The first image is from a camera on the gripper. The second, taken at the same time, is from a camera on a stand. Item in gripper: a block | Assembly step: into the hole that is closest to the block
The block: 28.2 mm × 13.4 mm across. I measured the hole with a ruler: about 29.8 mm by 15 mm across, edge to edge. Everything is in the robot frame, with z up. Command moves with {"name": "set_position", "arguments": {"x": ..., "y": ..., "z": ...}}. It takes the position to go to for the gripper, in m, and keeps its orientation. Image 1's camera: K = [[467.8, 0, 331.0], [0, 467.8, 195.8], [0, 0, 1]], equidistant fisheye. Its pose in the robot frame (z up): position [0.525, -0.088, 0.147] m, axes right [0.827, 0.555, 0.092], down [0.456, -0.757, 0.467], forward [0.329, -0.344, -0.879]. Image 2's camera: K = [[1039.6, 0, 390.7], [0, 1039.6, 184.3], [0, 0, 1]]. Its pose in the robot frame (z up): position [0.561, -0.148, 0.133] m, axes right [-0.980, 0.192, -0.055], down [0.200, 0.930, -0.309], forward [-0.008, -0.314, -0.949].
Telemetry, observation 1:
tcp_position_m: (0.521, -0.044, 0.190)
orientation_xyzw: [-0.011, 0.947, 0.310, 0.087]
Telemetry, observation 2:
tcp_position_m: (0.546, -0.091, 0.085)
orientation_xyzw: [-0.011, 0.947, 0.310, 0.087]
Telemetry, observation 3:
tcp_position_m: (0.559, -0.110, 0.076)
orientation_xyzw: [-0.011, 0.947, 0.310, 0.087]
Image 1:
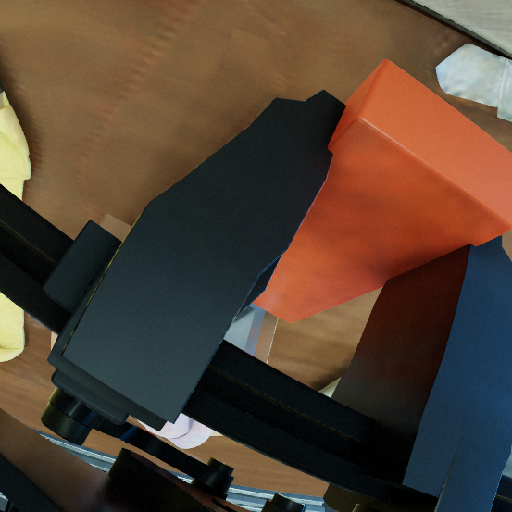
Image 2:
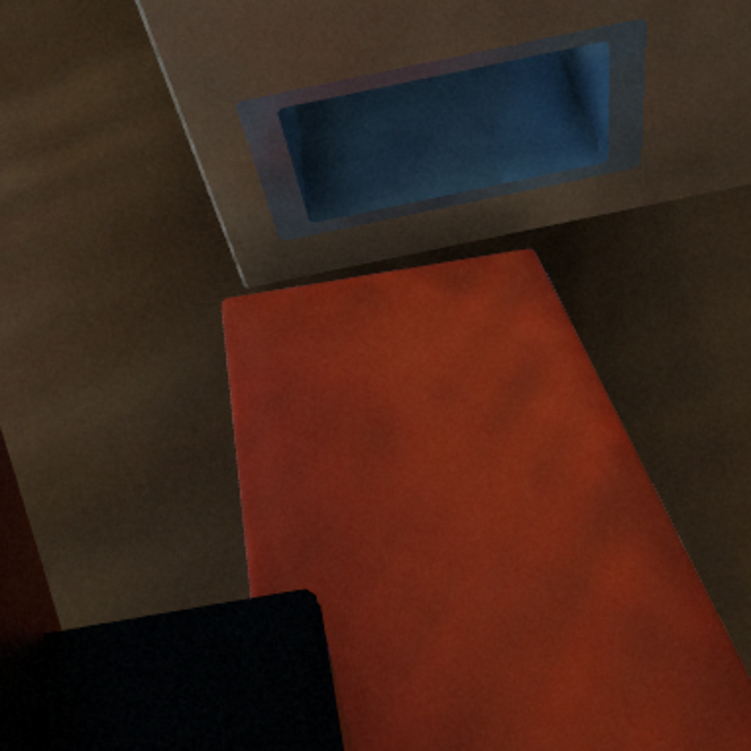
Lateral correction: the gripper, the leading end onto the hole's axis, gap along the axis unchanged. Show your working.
Now at (0.559, -0.110, 0.076)
Move by (-0.010, -0.005, 0.009)
x: 0.559 - 0.010 = 0.549
y: -0.110 - 0.005 = -0.115
z: 0.076 + 0.009 = 0.085
=> {"name": "set_position", "arguments": {"x": 0.549, "y": -0.115, "z": 0.085}}
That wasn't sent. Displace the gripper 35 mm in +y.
{"name": "set_position", "arguments": {"x": 0.559, "y": -0.075, "z": 0.076}}
